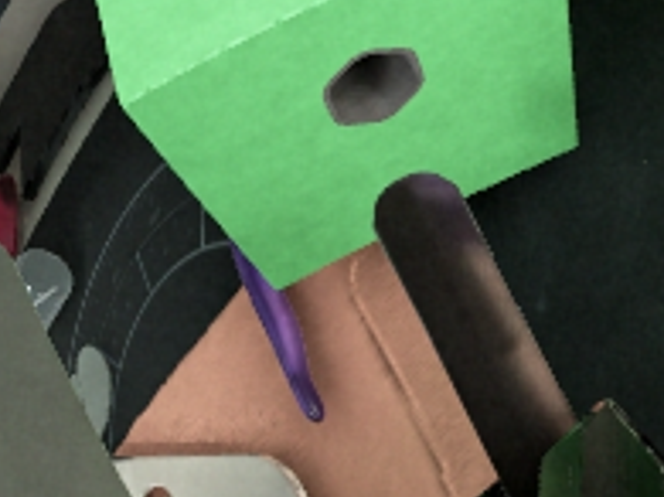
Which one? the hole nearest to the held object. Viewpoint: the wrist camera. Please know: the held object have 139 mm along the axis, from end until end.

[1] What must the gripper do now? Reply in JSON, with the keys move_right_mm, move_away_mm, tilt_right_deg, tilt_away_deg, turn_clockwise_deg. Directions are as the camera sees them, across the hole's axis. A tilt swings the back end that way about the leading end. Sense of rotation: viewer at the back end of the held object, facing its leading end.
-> {"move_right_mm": 3.9, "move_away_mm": 0.1, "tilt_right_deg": 0, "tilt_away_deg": 6, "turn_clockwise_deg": 0}
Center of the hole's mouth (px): (374, 87)
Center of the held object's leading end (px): (409, 196)
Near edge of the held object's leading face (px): (396, 173)
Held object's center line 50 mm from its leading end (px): (512, 401)
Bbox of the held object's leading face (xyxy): [371, 166, 446, 224]
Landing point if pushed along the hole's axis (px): (358, 95)
